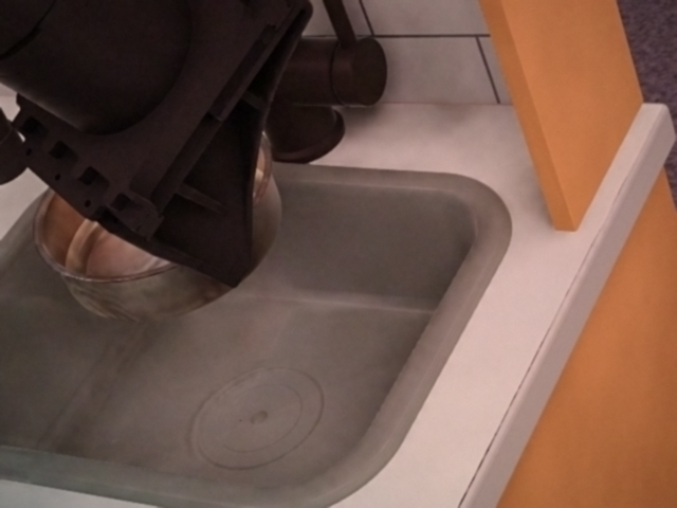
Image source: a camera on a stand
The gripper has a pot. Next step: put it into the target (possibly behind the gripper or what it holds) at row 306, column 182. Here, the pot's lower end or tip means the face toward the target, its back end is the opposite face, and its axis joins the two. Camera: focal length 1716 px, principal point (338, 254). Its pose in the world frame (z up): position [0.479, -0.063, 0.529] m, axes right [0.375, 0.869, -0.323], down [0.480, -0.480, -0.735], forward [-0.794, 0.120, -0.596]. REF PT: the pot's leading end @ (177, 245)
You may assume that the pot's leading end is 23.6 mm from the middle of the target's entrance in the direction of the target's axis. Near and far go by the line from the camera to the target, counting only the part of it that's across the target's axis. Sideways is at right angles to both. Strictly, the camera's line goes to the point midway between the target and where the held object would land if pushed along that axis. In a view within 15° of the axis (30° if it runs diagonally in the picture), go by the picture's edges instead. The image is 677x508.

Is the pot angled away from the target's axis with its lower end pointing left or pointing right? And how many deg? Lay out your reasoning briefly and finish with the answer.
Lower end at (177, 245)
10 mm back along its center line: (168, 227)
If it were straight, that would be at (167, 226)
The difference has a component of 0.5 px right
At about 2.56 px/mm, that's 0.5 / 2.56 = 0.2 mm
Its back end leans asin(0.2 / 10) = 1° that way, so its lower end points left
So: left, 1 degree
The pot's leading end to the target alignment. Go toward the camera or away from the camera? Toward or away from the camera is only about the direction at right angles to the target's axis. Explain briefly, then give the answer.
Lower end at (177, 245), target at (182, 306)
Gap along the axis ≈ 23.6 mm
Pushed straight in, it lands at (199, 288)
Its miss has a component of 7.6 px away from the camera
Scale that way ≈ 1.45 px/mm
Offset = 7.6 / 1.45 = 5.2 mm
So: toward
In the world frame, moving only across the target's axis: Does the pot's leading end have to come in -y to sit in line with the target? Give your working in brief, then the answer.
Move right ≈ -9.2 mm, along [0.04, 1.00, 0.00]
Move away from the camera ≈ -5.2 mm, along [-1.00, 0.04, 0.00]
y: -9.2 × 1.0 + -5.2 × 0.04 = -9.4 mm
So: yes
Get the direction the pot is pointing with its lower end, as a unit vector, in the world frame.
[-0.06, -0.02, -1.00]
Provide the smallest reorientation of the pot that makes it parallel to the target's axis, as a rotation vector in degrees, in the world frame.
[1, -4, 0]
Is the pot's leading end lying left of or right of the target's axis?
right
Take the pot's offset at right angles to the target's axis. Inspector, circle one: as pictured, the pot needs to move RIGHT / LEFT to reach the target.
Left
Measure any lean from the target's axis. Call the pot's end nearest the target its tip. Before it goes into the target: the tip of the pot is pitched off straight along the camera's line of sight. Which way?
Away from the lens
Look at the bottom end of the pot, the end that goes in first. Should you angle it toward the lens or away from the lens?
toward
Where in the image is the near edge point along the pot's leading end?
(209, 307)
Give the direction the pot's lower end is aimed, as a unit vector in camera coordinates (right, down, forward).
[0.28, 0.71, 0.64]
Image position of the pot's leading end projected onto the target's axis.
(159, 263)
